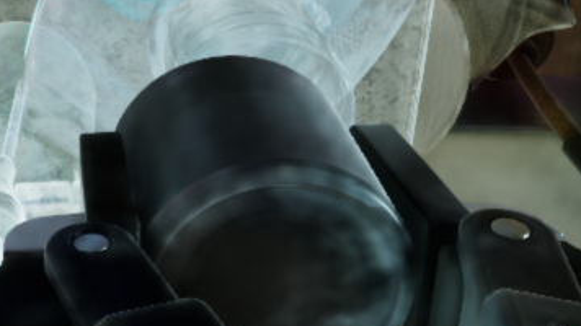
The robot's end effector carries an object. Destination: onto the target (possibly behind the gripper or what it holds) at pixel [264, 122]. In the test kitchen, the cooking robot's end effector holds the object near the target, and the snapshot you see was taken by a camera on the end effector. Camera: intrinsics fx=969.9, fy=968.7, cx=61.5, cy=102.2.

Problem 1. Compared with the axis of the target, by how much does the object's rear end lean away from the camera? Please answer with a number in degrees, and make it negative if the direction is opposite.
0
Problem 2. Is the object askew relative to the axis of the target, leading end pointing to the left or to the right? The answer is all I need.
Left
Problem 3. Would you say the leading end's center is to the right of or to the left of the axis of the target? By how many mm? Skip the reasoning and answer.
9 mm left
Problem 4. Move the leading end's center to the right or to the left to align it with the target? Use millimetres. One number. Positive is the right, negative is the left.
9
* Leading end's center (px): (226, 161)
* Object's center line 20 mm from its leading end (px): (247, 215)
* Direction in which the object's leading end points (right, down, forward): [-0.01, -0.38, 0.92]
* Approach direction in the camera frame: [0.05, -0.41, 0.91]
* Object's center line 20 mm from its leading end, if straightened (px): (239, 218)
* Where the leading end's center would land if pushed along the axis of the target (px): (218, 127)
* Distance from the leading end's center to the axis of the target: 9 mm
